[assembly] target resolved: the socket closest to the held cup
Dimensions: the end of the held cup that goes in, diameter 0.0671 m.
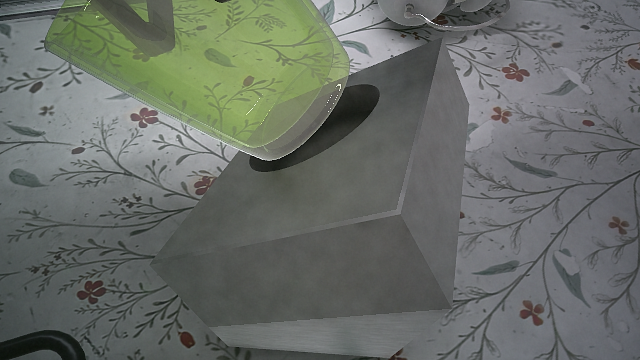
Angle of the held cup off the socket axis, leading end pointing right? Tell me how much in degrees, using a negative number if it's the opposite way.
18

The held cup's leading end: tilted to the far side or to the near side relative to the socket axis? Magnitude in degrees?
Far side, 8°
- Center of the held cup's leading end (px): [301, 105]
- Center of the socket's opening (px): [312, 125]
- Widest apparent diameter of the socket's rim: 149 px
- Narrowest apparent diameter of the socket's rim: 49 px
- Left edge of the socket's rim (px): [249, 162]
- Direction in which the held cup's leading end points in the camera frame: [0.70, 0.51, 0.51]
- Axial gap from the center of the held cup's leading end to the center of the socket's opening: 10.7 mm
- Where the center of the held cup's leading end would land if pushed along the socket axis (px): [313, 124]
